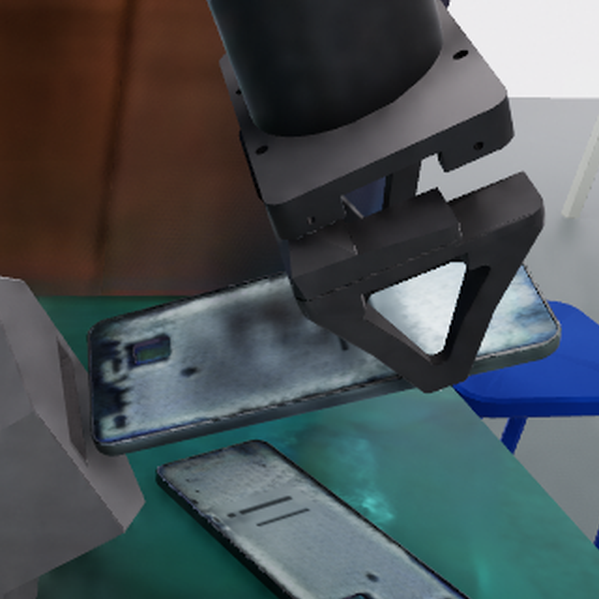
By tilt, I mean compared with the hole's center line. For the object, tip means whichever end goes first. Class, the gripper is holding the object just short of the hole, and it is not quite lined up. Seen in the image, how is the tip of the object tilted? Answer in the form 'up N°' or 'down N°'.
up 16°
